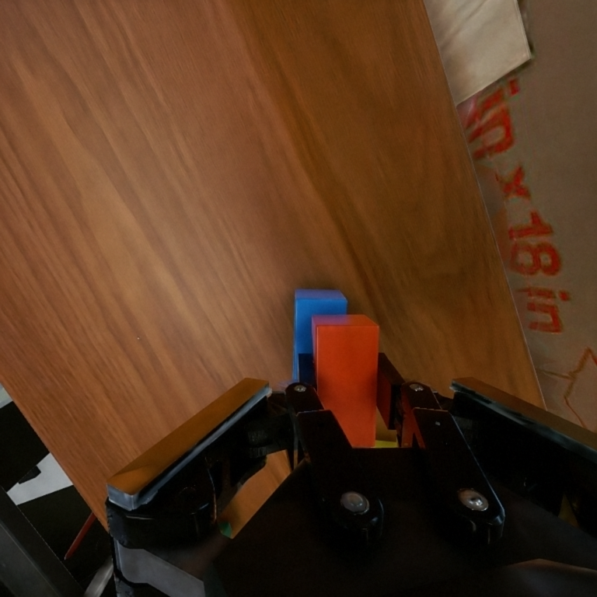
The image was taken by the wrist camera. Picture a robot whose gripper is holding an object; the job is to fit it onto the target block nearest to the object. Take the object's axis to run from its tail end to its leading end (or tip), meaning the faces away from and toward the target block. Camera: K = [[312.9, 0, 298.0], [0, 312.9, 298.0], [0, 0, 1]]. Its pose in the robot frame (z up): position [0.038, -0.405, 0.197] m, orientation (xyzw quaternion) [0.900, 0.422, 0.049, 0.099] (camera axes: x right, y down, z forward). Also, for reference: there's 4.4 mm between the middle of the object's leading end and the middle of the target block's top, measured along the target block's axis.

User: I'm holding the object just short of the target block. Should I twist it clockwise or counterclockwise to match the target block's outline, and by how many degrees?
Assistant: Clockwise, 2 degrees.

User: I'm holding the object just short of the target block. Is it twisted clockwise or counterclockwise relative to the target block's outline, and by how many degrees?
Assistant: Counterclockwise, 2 degrees.

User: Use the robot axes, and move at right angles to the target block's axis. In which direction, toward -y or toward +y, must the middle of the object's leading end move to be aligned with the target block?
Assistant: -y

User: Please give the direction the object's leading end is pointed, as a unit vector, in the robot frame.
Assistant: [0.07, -0.07, -0.99]

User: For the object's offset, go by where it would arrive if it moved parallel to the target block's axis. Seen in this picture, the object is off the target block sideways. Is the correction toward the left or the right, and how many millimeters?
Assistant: Toward the left, 7.9 mm

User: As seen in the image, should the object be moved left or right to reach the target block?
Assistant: Left

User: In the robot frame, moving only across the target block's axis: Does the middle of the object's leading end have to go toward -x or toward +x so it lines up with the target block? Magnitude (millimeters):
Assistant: 12.6 mm -x

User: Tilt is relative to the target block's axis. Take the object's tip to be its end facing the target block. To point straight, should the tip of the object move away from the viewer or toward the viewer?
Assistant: toward

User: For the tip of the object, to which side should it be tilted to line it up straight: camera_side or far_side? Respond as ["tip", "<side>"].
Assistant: ["tip", "camera_side"]

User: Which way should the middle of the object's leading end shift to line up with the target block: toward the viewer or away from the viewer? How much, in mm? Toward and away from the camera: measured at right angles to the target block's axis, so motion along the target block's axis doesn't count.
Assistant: 10.1 mm toward

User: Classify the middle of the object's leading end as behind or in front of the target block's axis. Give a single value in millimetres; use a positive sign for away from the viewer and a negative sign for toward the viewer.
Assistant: 10.1

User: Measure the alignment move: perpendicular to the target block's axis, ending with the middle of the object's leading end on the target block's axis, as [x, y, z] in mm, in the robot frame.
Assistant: [-12.6, -2.7, 0.0]

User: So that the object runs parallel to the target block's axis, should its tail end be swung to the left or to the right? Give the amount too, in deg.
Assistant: 2° left

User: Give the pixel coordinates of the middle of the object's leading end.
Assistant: x=337, y=367

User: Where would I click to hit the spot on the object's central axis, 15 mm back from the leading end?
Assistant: x=341, y=377

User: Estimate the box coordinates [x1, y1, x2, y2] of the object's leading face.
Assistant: [311, 314, 364, 418]

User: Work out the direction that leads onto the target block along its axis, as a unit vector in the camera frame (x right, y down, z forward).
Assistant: [0.00, -0.22, 0.98]

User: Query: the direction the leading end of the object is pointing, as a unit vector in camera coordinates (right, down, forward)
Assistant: [-0.01, -0.12, 0.99]

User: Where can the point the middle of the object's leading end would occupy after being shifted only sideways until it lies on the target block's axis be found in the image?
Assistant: x=319, y=353

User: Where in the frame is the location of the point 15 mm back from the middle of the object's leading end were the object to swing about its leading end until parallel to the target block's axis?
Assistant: x=341, y=379

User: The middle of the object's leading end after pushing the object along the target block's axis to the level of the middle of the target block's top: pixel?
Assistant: x=336, y=363
